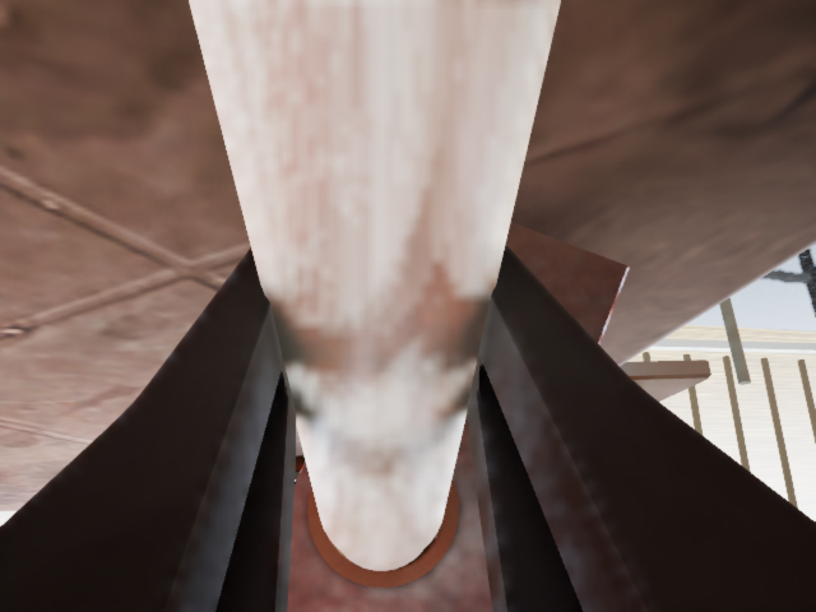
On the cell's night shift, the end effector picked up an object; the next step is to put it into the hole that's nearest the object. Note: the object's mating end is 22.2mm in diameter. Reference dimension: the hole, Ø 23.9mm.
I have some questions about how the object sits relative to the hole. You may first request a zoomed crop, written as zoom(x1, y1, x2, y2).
zoom(170, 202, 580, 612)
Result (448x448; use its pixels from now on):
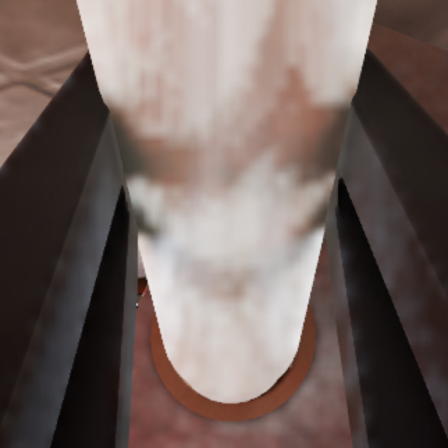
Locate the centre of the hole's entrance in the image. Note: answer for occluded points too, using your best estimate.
(233, 333)
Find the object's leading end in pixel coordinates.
(231, 347)
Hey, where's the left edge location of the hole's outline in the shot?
(166, 333)
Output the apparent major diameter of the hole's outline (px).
136 px
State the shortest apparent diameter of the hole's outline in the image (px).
131 px
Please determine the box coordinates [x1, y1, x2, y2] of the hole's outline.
[167, 268, 299, 403]
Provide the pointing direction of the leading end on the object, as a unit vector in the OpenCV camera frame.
[-0.03, 0.55, 0.84]
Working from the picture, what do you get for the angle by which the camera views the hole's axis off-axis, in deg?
9°
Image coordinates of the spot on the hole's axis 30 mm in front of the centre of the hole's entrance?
(220, 303)
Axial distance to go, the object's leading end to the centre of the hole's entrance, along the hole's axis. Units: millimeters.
Hard to tell from nearly end-on: roughly 0 to 12 mm. A look from the side would settle it.
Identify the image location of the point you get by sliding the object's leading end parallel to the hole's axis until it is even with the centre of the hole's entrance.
(234, 353)
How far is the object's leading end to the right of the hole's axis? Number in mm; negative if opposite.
0
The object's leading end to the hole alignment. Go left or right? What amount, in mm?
0 mm
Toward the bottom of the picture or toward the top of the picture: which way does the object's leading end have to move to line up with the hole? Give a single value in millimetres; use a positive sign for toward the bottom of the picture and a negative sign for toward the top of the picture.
-4
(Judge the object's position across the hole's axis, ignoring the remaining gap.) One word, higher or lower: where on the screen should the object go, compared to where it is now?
higher
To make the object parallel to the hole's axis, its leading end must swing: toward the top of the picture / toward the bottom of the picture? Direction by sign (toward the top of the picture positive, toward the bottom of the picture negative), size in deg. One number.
10
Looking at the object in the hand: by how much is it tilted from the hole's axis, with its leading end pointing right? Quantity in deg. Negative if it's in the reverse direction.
-3
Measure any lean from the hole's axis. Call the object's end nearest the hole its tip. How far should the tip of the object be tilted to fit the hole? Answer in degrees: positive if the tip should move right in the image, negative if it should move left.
+3°
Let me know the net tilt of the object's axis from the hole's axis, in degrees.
11°
